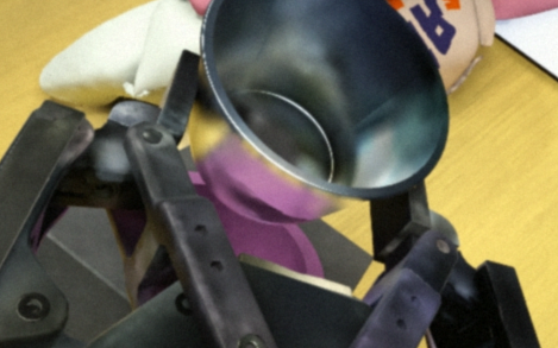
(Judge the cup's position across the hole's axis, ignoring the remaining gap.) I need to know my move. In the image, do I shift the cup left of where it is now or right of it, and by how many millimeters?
Right of it, 3.8 mm
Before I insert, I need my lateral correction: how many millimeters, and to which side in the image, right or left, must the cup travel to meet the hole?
3.8 mm, right
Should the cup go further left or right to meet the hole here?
right
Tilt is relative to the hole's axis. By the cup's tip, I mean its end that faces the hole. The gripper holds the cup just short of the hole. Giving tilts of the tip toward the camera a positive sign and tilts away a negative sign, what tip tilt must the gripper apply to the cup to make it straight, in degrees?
+27°
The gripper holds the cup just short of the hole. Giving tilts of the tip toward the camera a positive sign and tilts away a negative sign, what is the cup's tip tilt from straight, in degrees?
-27°
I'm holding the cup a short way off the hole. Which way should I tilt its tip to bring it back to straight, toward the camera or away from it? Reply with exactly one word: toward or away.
toward
